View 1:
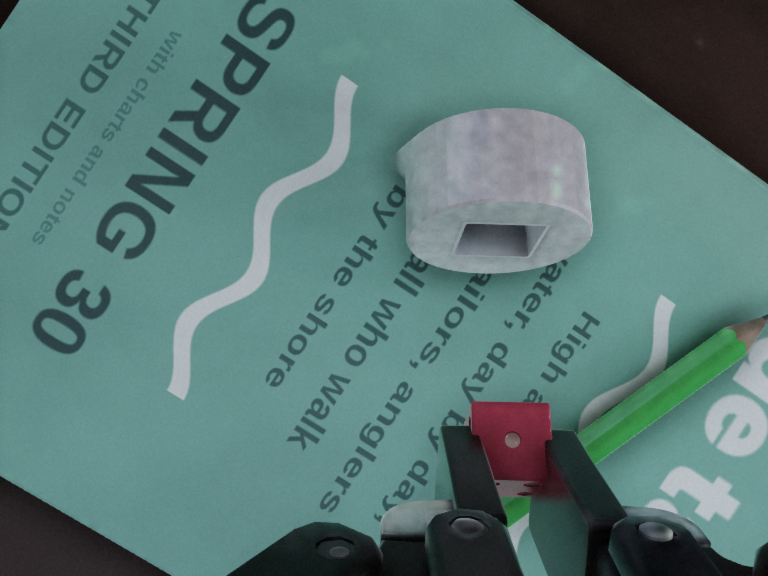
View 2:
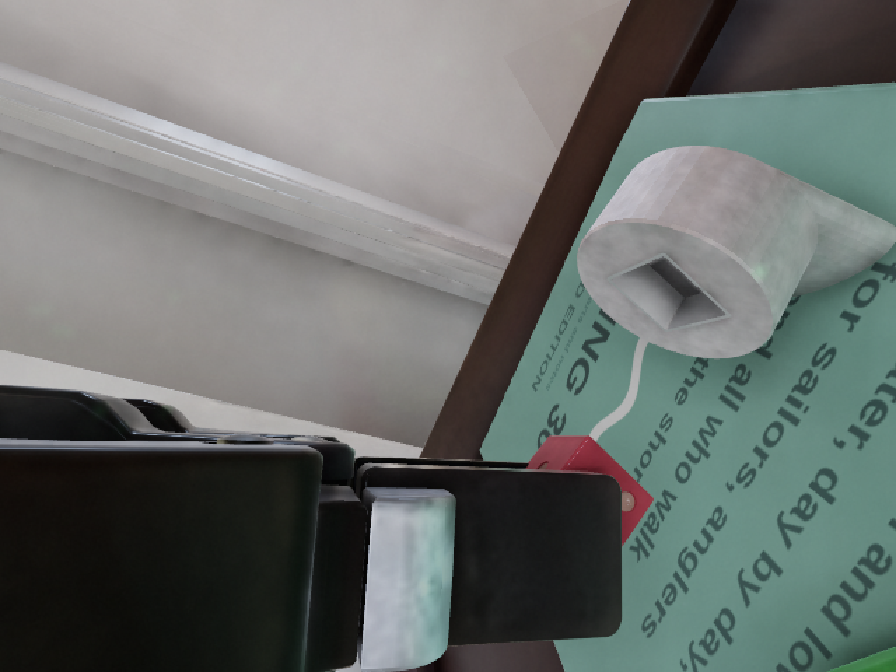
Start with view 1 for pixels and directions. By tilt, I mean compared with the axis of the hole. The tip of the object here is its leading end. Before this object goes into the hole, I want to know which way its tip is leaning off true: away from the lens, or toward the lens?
Away from the lens
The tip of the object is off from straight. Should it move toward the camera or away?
toward
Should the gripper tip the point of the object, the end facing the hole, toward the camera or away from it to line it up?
Toward the camera
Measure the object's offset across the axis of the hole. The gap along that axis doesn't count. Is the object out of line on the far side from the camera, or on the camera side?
On the far side from the camera, 5 mm.
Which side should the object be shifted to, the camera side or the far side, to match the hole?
The camera side, 5 mm.
